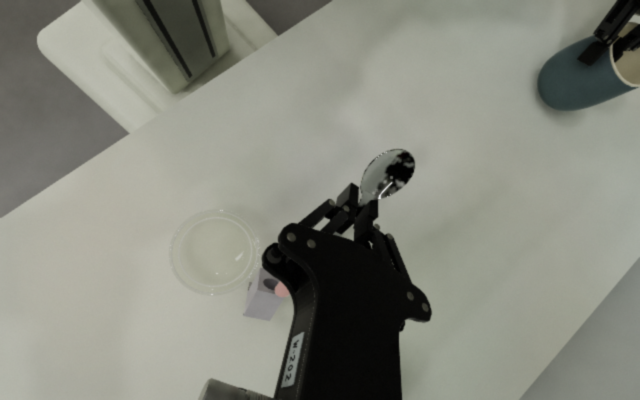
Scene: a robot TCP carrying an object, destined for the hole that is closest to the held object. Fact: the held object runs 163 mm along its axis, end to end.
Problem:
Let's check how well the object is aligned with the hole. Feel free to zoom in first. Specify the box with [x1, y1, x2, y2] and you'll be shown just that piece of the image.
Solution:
[240, 240, 340, 340]
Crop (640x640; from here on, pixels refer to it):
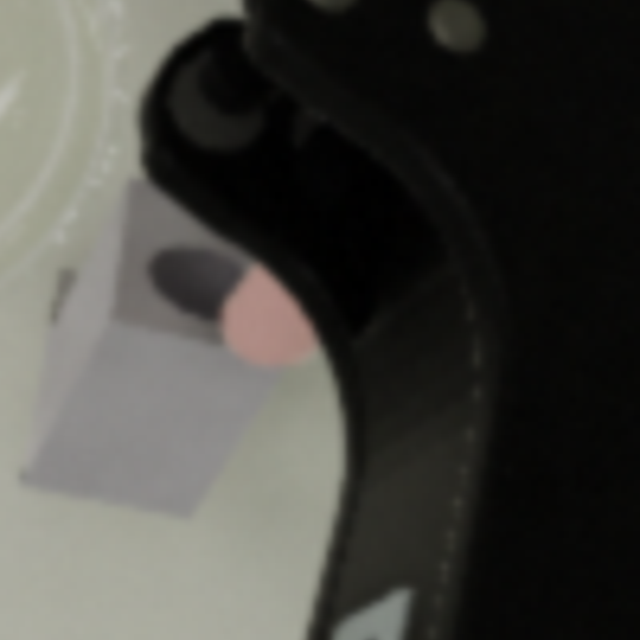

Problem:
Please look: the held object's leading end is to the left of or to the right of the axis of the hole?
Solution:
right

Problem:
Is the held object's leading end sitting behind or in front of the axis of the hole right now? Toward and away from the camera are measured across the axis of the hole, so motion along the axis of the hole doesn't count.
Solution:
in front

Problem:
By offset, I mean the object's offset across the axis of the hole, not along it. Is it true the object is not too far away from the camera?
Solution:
Yes

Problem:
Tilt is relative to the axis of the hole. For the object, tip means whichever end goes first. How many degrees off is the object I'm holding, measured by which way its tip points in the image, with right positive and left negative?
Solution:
-8°

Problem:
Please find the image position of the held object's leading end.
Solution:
(251, 347)

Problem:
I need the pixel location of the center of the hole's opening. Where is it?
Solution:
(204, 283)

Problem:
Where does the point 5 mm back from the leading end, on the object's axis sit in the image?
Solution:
(267, 329)

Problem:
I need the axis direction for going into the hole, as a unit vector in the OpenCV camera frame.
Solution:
[-0.44, 0.76, 0.48]

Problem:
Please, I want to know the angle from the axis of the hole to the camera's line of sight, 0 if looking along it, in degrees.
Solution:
41°

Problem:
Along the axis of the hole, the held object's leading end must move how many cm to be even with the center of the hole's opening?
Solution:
0.17 cm

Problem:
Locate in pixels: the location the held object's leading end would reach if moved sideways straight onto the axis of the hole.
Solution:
(209, 276)

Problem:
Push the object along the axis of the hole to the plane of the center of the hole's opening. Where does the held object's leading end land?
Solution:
(246, 354)

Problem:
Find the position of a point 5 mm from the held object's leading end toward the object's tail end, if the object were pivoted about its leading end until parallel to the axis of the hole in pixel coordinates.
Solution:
(264, 325)
